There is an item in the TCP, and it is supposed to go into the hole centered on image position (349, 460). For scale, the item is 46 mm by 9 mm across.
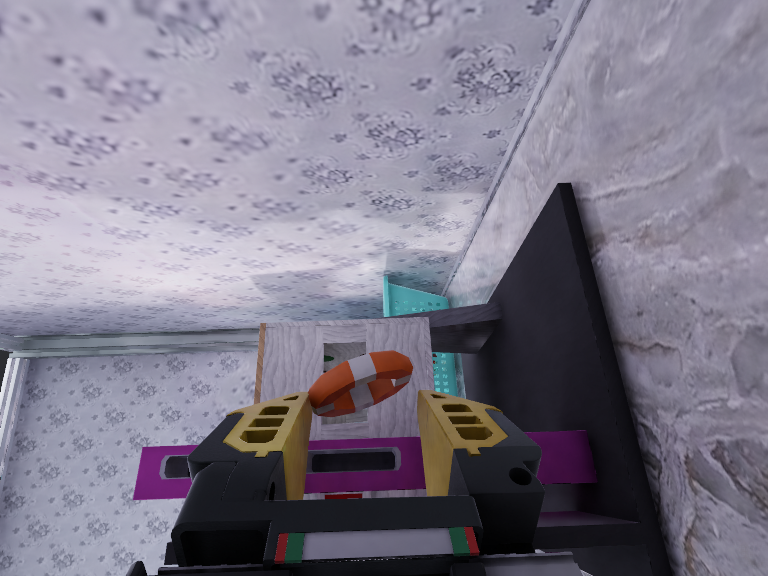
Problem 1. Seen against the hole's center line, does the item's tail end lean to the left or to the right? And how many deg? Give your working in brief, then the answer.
Leading end at (361, 400)
30 mm back along its center line: (361, 379)
If it were straight, that would be at (357, 388)
The difference has a component of 4.0 px to the right
At about 2.37 px/mm, that's 4.0 / 2.37 = 1.7 mm
Its tail end leans asin(1.7 / 30) = 3° that way, so its leading end points to the left
Answer: right, 3°
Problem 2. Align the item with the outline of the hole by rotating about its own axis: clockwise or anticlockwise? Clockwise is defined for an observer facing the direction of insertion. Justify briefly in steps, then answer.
Across its leading end, its midline runs from (343, 407) to (378, 394)
Matched to the hole, that would run from (342, 401) to (379, 400)
So it's rolled about 19° anticlockwise
Answer: clockwise
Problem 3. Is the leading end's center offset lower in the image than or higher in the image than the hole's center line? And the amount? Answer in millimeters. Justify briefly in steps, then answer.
Leading end at (361, 400), hole at (349, 460)
Gap along the axis ≈ 23.3 mm
Pushed straight in, it lands at (363, 408)
Its miss has a component of 51.7 px toward the top of the picture
Scale that way ≈ 2.02 px/mm
Offset = 51.7 / 2.02 = 25.6 mm
Answer: higher, 25.6 mm
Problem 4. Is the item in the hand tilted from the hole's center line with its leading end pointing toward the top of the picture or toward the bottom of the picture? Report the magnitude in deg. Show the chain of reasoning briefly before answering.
Leading end at (361, 400)
30 mm back along its center line: (361, 379)
If it were straight, that would be at (357, 388)
The difference has a component of 9.2 px toward the top of the picture
At about 2.38 px/mm, that's 9.2 / 2.38 = 3.9 mm
Its tail end leans asin(3.9 / 30) = 7° that way, so its leading end points toward the bottom of the picture
Answer: down, 7°
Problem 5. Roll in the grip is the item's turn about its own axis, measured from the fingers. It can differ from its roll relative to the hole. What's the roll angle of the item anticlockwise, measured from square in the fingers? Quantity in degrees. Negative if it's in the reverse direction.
+20
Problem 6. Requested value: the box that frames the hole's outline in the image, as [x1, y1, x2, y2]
[302, 447, 396, 472]
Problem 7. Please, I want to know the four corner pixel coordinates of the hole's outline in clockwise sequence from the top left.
(303, 451), (395, 447), (396, 469), (302, 472)
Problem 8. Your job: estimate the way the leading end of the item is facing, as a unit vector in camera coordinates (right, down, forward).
[-0.05, 0.53, 0.85]
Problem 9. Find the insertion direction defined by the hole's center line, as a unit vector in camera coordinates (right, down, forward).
[0.01, 0.41, 0.91]
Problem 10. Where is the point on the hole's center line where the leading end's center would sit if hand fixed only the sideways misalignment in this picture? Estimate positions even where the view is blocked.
(345, 457)
